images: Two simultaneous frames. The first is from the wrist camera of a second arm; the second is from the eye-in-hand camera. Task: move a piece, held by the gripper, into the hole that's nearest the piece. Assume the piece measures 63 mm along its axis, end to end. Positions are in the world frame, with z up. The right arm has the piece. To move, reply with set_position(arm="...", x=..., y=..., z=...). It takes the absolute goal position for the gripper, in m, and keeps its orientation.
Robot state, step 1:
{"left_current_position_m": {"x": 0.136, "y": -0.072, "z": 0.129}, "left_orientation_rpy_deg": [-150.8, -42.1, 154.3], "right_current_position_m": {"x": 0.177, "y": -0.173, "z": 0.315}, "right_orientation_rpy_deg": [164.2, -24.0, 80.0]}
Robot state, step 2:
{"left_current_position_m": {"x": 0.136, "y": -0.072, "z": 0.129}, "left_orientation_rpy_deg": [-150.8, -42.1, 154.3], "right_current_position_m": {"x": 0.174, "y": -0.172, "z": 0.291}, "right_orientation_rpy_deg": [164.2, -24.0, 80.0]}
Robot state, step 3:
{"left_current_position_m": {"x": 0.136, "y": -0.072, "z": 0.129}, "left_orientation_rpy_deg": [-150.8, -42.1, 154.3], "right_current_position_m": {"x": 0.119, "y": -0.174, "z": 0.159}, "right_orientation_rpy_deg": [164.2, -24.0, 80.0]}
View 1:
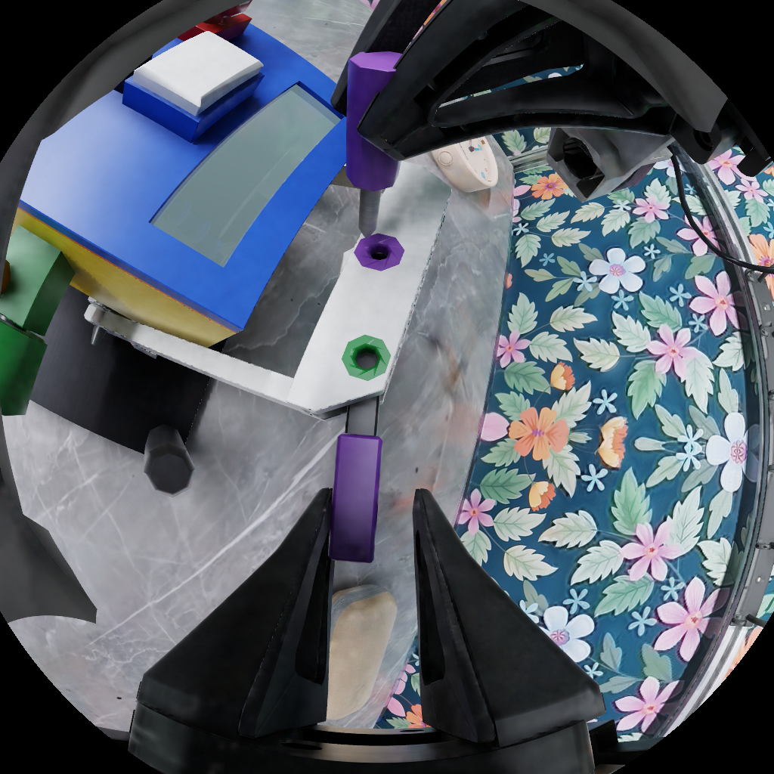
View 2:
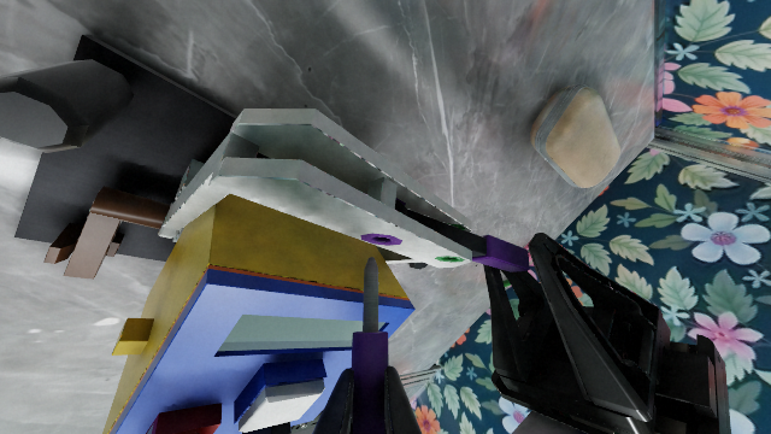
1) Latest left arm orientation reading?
[-150.8, -42.1, 154.3]
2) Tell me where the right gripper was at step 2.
{"x": 0.174, "y": -0.172, "z": 0.291}
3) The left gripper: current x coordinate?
0.136 m
